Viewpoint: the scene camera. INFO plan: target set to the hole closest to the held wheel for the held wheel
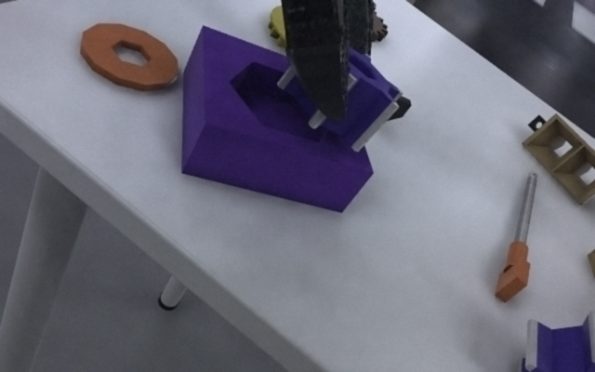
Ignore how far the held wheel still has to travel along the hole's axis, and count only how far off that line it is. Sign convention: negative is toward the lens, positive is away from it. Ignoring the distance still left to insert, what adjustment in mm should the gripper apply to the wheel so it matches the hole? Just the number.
2.0

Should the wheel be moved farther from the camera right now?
Yes

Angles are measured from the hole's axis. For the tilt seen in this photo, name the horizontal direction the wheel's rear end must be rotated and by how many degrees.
Left, 7.1°

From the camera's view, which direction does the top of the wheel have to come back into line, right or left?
Left

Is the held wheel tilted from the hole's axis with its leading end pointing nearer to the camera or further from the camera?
nearer

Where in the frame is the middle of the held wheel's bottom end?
[323, 110]

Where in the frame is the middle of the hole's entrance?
[284, 100]

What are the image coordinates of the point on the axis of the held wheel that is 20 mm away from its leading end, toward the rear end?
[343, 86]

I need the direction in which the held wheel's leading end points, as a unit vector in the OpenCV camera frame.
[-0.59, 0.67, 0.45]

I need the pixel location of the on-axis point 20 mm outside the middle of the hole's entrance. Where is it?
[299, 75]

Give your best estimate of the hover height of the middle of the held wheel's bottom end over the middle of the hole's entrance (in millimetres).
9.4

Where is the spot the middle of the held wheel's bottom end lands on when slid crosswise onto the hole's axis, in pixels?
[291, 89]

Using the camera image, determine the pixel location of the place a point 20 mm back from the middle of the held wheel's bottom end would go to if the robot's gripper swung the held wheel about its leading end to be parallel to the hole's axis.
[339, 86]

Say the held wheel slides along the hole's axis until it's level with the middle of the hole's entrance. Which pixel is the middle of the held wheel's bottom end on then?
[316, 121]
